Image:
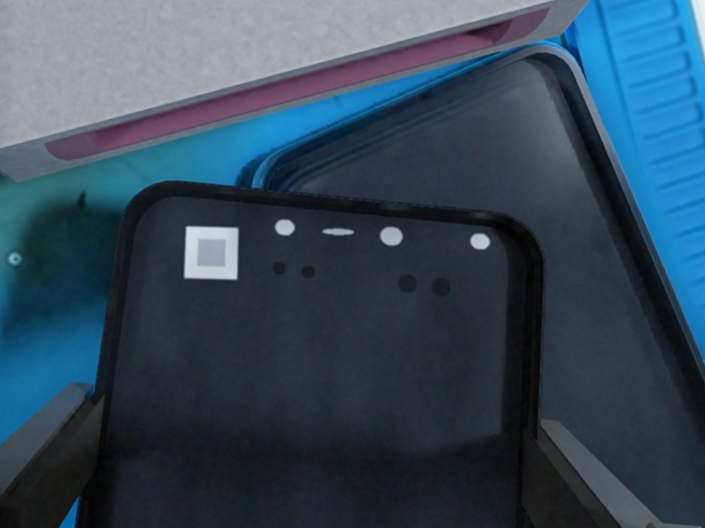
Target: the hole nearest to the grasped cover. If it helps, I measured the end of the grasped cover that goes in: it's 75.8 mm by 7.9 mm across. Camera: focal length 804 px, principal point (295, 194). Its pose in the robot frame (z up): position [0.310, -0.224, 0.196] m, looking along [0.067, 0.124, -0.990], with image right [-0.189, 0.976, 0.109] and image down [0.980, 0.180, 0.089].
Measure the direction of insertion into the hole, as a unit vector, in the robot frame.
[-0.85, -0.42, -0.32]

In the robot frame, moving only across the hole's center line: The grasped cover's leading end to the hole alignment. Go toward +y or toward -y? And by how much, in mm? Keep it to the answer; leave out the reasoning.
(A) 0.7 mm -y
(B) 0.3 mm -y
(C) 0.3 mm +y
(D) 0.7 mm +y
A

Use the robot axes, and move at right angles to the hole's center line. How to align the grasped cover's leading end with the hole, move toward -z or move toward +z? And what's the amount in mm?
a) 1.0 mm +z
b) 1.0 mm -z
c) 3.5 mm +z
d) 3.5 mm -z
c

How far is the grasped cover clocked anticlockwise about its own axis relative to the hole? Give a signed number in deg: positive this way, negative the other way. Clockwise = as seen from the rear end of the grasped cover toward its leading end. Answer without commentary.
+1

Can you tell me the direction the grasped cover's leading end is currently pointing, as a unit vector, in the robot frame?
[-0.96, -0.05, -0.27]

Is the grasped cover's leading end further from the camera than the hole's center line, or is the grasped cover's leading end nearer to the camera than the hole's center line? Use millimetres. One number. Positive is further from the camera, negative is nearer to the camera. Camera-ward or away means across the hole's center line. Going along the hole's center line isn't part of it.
+3.7

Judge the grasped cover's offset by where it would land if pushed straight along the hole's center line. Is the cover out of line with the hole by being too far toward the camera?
No

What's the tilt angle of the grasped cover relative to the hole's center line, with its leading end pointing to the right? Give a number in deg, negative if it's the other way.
+22

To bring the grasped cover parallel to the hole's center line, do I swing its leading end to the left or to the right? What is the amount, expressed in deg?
Left, 22 degrees

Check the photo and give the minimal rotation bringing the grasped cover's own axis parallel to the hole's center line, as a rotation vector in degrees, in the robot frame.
[-6, -4, 21]

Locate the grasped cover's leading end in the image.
(335, 197)

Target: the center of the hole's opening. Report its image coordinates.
(302, 86)

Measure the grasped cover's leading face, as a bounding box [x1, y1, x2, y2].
[151, 174, 523, 218]

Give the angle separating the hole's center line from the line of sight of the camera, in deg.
71 degrees

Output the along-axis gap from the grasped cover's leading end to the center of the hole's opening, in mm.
20.7 mm

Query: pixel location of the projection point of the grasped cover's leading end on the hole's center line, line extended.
(335, 193)

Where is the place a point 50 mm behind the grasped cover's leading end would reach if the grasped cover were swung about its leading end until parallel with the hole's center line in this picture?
(422, 475)

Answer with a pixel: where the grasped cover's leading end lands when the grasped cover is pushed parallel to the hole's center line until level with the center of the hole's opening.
(303, 93)
